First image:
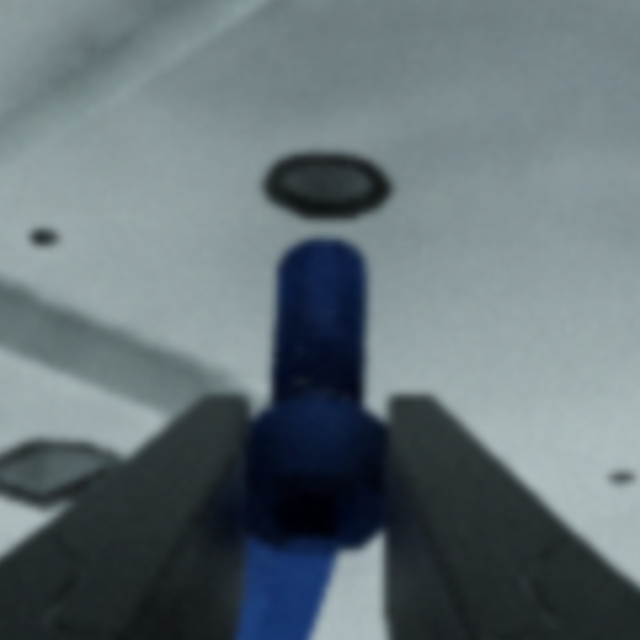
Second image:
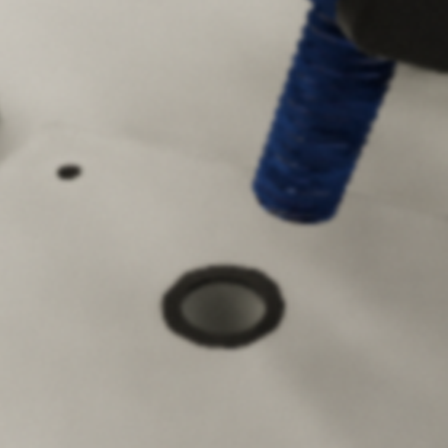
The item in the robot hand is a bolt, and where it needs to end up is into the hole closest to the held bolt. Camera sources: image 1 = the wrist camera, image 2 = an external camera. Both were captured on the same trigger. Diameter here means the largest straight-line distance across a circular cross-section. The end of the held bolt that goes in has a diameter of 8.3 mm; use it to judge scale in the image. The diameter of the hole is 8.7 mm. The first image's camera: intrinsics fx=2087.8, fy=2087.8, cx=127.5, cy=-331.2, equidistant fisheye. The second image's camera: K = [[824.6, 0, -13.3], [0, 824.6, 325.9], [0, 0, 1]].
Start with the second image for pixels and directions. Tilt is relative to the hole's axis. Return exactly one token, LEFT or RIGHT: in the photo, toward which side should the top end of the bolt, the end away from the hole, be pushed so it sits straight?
LEFT
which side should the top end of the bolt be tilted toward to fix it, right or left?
left
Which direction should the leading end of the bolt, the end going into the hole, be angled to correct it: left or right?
right
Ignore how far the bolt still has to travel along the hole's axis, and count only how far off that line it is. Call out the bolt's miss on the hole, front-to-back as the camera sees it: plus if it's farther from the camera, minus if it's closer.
+2 mm
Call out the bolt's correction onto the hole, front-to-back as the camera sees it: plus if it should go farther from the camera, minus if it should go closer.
-2 mm
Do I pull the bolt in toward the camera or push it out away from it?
Pull it in toward the camera, 2 mm.
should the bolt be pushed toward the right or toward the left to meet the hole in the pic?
toward the left
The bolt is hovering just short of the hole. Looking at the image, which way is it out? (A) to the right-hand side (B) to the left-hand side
A
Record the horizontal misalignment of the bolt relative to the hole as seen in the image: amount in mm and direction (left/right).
6 mm right
